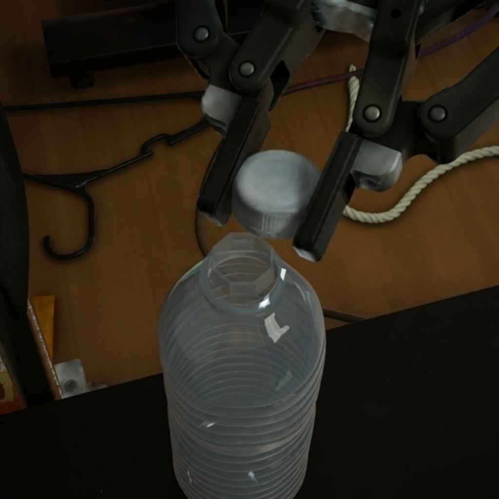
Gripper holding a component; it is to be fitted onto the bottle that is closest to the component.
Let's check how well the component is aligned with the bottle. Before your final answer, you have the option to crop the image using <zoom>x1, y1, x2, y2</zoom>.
<zoom>140, 120, 340, 320</zoom>
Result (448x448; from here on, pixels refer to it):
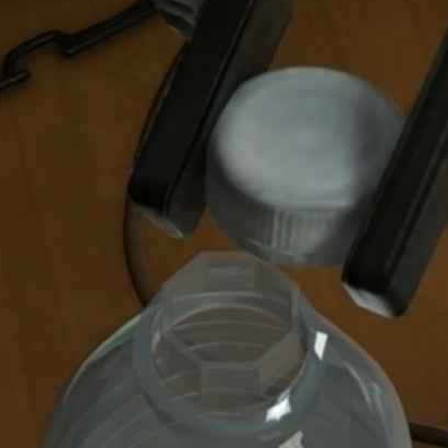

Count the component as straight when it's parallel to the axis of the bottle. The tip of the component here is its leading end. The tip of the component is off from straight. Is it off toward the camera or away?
toward

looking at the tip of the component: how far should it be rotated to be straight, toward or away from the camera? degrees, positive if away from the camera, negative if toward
+7°

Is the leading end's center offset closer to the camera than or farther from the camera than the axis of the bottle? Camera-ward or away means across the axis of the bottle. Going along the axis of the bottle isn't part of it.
Closer

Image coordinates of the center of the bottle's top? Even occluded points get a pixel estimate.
[231, 309]

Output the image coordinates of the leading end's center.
[305, 192]

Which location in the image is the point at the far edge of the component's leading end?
[306, 120]

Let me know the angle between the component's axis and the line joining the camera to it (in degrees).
43

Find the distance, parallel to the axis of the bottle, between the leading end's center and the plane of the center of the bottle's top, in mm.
35 mm

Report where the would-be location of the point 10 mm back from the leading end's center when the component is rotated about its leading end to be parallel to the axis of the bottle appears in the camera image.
[308, 150]

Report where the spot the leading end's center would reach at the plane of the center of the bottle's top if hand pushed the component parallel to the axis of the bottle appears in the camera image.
[297, 325]
